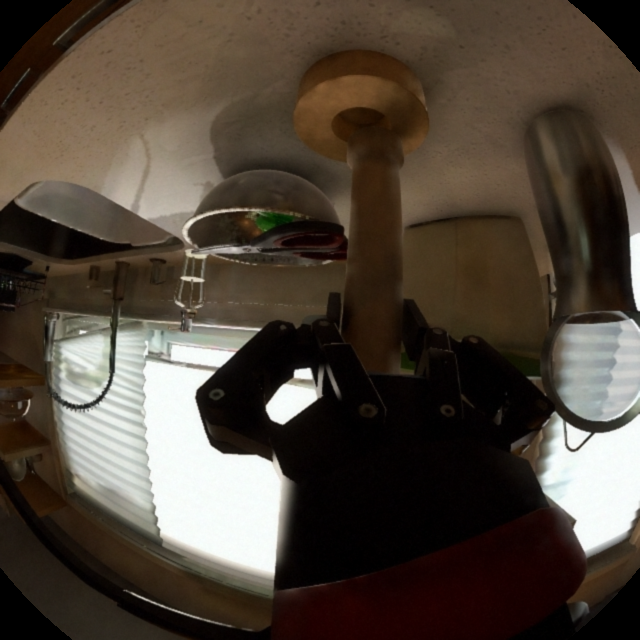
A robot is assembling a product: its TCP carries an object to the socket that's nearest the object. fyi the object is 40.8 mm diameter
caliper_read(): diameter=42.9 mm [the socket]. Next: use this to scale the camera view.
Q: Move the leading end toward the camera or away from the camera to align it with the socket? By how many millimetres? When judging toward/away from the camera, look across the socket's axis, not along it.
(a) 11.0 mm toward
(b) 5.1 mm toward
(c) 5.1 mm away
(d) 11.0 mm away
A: a
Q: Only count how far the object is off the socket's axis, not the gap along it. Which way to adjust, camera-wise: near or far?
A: Near.
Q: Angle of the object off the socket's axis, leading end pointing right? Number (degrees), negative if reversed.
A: 0
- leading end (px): (375,142)
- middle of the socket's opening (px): (361,127)
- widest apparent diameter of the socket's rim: 60 px
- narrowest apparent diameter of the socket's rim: 38 px
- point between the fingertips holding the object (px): (370,309)
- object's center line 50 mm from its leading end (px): (375,198)
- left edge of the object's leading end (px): (348,142)
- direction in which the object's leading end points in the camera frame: [0.07, -1.00, 0.07]
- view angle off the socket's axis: 46 degrees
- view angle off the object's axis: 49 degrees
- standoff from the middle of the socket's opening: 5.7 mm
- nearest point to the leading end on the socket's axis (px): (361,132)
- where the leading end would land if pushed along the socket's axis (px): (374,137)
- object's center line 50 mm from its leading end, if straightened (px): (375,198)
